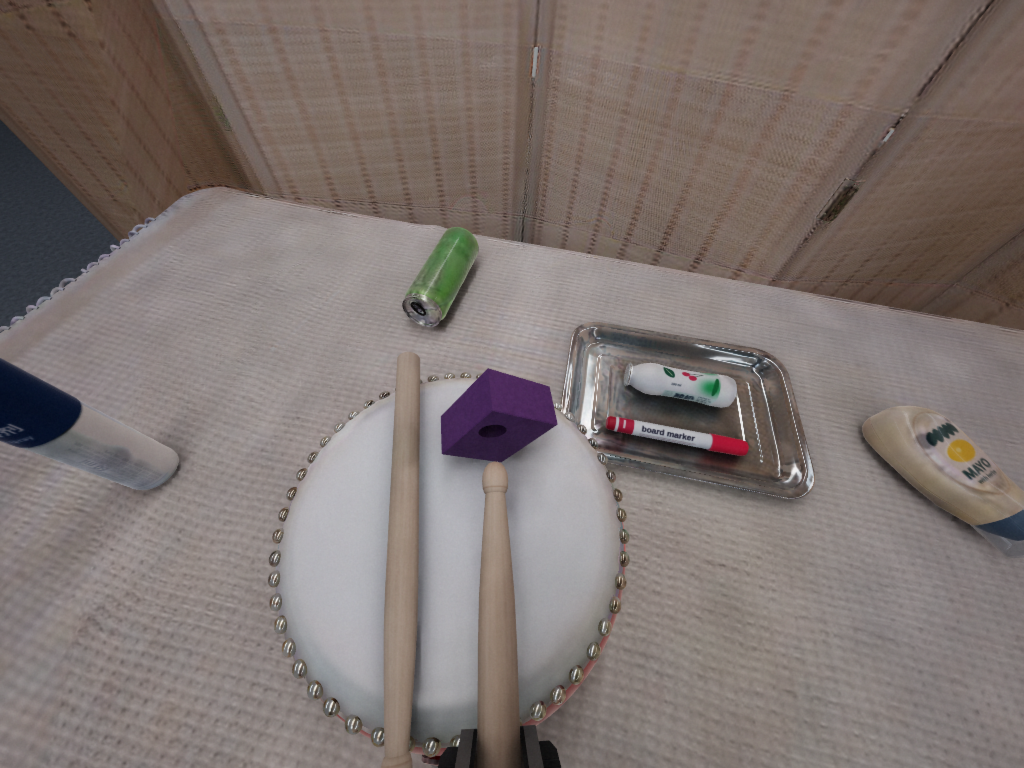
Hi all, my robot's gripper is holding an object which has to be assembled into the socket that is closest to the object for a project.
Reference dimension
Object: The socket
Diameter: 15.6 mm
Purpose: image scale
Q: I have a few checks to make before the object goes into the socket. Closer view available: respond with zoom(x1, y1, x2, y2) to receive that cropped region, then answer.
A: zoom(420, 400, 590, 570)
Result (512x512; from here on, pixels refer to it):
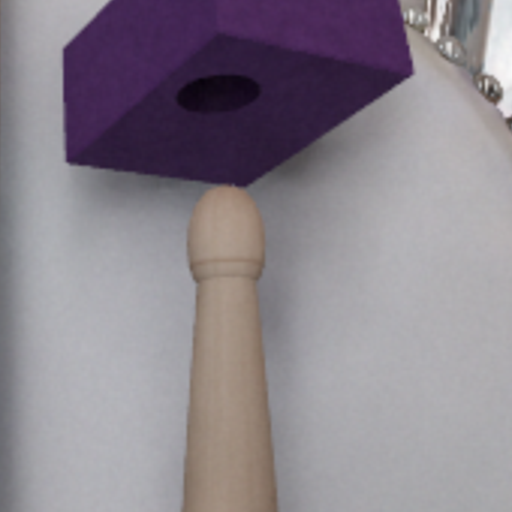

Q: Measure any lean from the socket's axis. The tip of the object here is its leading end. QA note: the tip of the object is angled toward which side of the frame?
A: Right

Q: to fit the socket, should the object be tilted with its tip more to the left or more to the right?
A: left

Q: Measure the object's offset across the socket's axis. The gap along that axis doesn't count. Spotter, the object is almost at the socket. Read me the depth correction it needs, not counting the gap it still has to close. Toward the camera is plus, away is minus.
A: +2 mm

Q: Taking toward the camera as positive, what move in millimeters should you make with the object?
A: 2 mm

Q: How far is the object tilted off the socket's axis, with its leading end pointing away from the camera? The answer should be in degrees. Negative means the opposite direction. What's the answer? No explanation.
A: -6

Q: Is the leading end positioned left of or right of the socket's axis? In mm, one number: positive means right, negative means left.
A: -1
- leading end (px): (225,186)
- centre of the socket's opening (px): (218,94)
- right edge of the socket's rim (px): (260,89)
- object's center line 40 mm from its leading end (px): (229,432)
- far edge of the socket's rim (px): (220,112)
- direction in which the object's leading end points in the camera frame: [-0.04, -0.89, 0.45]
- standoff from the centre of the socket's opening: 17 mm
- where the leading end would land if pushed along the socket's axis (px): (216,100)
